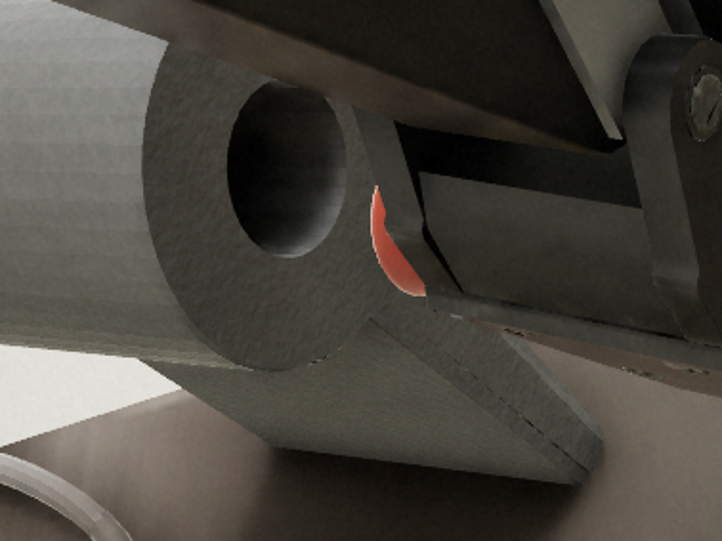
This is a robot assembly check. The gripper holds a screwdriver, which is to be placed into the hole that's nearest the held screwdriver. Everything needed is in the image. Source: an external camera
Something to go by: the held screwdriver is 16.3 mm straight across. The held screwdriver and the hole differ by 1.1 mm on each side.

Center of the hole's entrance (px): (289, 168)
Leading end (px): (422, 213)
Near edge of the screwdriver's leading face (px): (366, 212)
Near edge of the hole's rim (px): (226, 165)
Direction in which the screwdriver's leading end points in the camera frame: [-0.80, -0.16, 0.57]
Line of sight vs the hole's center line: 48 degrees
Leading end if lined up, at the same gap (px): (426, 172)
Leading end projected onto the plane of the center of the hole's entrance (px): (285, 207)
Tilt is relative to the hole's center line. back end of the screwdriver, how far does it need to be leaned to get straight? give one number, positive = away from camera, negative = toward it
+2°
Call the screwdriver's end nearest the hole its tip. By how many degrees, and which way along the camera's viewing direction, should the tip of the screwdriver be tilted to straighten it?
2° toward the camera
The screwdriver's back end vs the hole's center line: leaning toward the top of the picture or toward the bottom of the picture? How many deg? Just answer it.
Down, 4 degrees
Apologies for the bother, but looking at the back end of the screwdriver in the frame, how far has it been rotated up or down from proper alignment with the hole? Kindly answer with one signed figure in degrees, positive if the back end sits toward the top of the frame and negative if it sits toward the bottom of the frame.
-4°
